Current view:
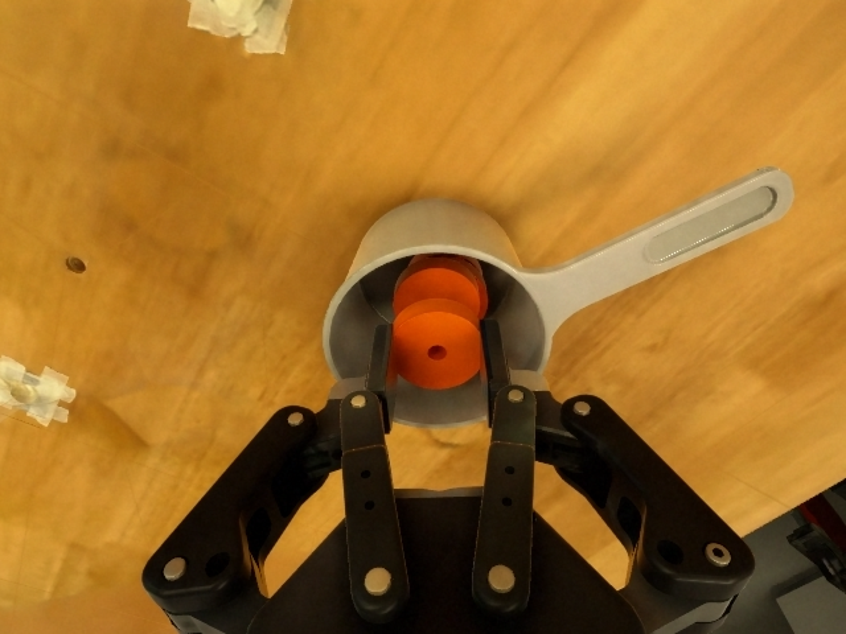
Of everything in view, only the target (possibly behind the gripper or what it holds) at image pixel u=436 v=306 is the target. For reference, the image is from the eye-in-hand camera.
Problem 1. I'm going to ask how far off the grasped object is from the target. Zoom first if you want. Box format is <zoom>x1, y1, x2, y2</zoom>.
<zoom>380, 210, 560, 390</zoom>
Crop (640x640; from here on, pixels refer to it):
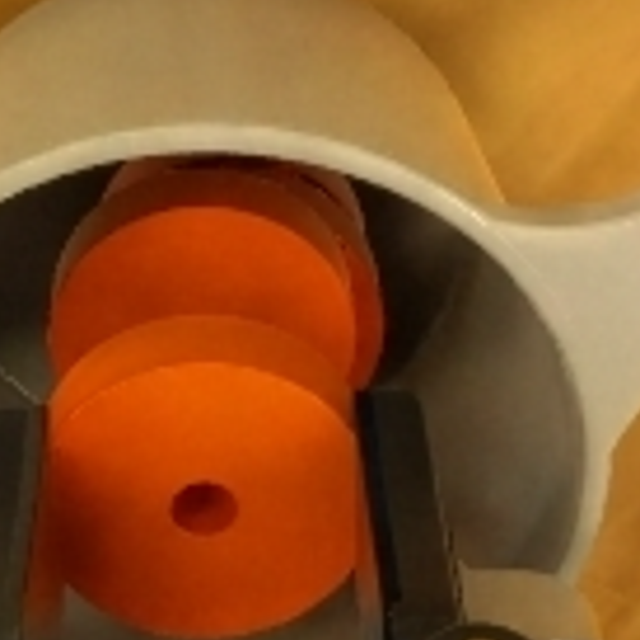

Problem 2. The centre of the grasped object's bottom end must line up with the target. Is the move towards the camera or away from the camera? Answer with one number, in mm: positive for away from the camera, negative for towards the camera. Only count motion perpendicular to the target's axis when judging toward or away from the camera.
-1.9

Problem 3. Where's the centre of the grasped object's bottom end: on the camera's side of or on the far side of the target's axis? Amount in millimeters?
Far side, 1.9 mm

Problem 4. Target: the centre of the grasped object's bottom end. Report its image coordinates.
(202, 453)

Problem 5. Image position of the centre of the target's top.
(202, 344)

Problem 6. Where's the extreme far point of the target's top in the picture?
(204, 469)

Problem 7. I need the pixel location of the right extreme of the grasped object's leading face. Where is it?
(367, 450)

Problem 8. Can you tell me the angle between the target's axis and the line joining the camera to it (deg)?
33 degrees

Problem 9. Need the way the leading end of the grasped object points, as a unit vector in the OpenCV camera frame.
[0.01, -0.56, 0.83]

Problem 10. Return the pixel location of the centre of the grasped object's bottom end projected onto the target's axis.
(204, 439)

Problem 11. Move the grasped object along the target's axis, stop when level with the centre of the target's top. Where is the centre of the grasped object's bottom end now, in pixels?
(200, 357)

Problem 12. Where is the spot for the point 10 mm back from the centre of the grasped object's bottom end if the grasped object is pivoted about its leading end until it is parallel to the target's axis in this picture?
(203, 510)
